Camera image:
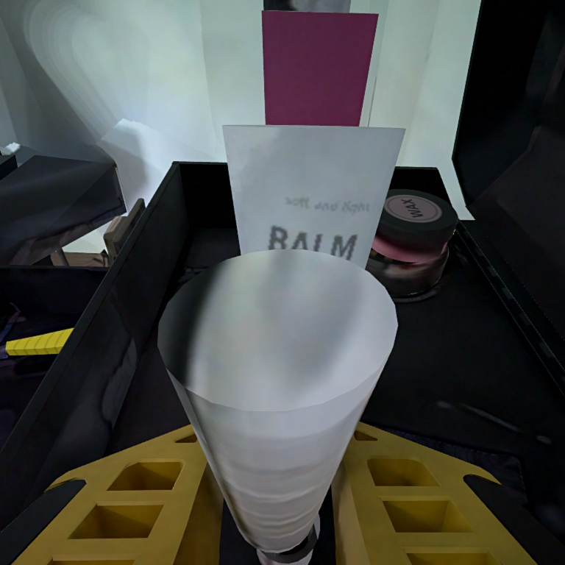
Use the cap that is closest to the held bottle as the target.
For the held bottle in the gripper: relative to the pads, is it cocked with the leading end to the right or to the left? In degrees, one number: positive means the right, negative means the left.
-1

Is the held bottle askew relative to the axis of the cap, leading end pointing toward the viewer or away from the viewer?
away

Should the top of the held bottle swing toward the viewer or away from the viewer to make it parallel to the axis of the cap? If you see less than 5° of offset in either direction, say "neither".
neither

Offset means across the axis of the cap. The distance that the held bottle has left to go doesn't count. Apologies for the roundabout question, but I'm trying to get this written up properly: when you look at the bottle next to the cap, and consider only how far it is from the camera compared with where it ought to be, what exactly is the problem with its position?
It's too close to the camera

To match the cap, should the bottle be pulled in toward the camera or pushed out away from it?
Pushed out

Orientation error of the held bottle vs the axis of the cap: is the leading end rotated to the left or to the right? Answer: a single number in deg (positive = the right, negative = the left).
0

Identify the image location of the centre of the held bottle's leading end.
(273, 524)

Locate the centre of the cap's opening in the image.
(285, 521)

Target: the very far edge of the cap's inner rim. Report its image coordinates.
(286, 492)

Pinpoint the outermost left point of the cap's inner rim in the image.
(258, 520)

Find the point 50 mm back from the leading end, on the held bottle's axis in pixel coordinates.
(275, 468)

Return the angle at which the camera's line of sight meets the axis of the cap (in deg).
17°

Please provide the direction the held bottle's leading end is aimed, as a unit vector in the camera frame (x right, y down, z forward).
[-0.02, 0.72, 0.69]

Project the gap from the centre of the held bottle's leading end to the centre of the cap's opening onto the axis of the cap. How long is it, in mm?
3 mm

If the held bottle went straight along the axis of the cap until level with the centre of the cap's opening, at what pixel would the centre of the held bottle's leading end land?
(273, 527)
